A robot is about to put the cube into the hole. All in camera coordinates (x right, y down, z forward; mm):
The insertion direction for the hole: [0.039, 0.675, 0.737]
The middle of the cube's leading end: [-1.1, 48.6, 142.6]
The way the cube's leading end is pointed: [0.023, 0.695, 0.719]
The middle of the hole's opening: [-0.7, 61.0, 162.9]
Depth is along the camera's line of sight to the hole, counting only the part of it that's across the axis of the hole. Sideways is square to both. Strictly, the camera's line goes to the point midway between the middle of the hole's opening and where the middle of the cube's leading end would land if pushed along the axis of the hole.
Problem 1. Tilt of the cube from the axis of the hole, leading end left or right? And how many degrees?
Left, 1 deg
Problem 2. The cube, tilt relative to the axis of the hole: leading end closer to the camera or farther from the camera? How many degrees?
Closer, 1 deg
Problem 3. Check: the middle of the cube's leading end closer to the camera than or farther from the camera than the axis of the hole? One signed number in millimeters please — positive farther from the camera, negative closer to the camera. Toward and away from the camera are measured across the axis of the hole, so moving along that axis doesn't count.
-4.6
